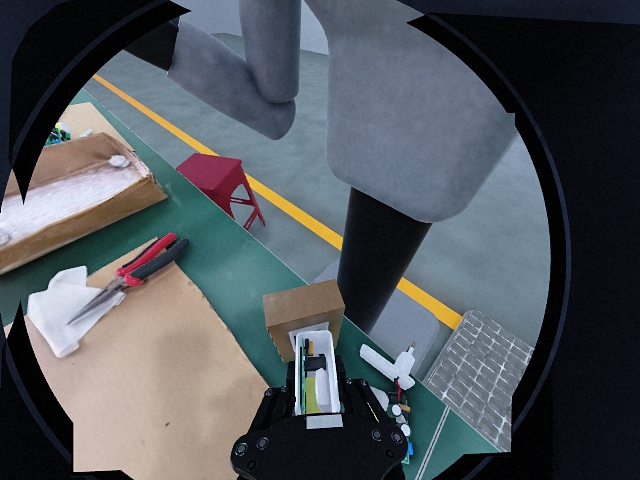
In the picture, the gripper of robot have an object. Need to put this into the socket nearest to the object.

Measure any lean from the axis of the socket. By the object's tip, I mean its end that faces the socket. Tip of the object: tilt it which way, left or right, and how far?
10° to the left
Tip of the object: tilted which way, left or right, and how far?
10° to the right
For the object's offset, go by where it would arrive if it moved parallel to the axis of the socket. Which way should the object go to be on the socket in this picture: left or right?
left
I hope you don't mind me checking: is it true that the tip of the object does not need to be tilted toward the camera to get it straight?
No
